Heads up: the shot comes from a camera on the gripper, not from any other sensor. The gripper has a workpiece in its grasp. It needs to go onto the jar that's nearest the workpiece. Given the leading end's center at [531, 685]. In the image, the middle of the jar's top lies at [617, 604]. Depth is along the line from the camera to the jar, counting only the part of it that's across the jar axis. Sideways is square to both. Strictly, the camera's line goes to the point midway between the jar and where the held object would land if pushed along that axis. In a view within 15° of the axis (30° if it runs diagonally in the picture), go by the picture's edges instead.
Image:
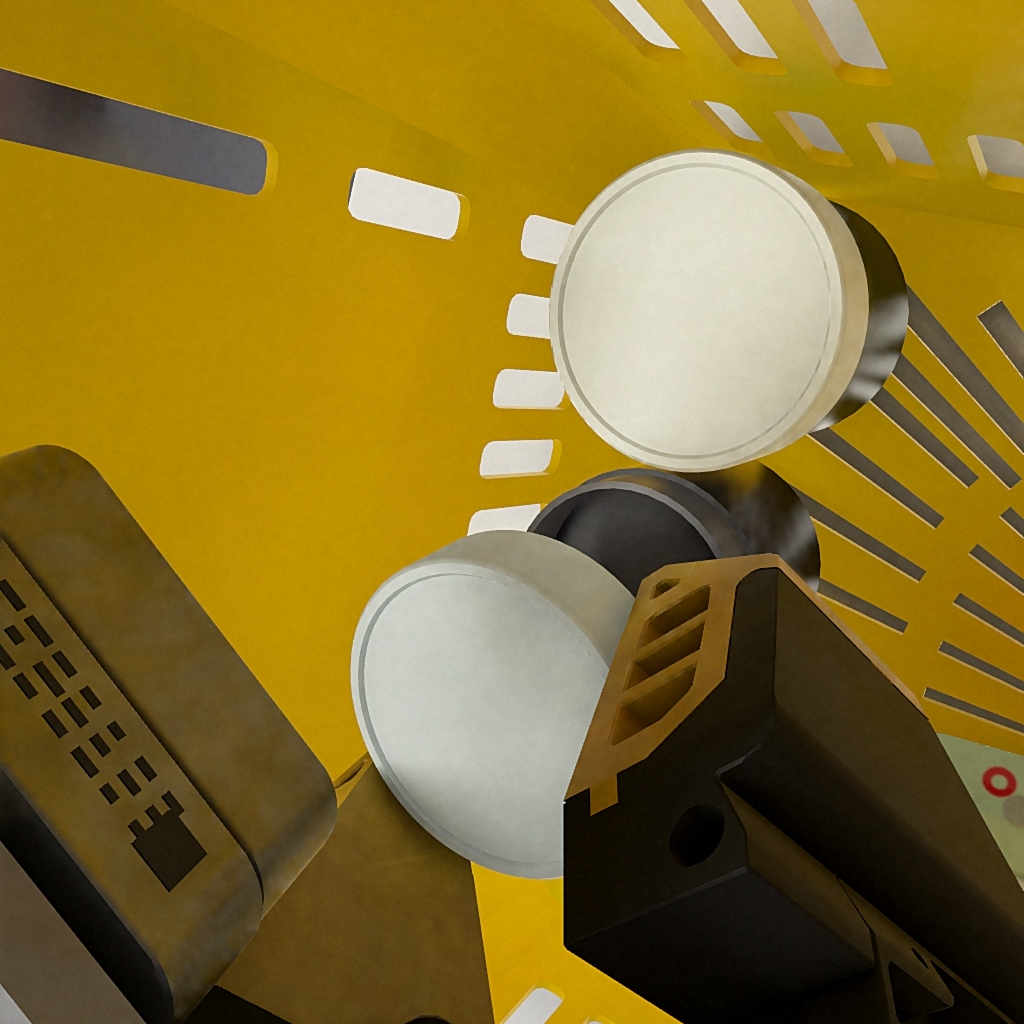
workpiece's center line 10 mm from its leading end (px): [499, 711]
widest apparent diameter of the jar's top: 252 px
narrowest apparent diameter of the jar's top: 217 px
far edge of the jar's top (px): [527, 654]
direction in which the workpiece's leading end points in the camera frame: [0.53, -0.28, 0.80]
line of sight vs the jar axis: 30°
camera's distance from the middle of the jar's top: 19.8 cm
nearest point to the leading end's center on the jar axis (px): [527, 650]
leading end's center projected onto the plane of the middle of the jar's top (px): [620, 634]
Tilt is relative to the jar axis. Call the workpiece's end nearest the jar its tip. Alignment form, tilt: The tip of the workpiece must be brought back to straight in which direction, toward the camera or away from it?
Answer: The tip must be brought back 4° away from the camera.
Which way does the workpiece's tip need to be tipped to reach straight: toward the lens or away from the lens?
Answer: Away from the lens, by 4°.
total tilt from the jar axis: 7°
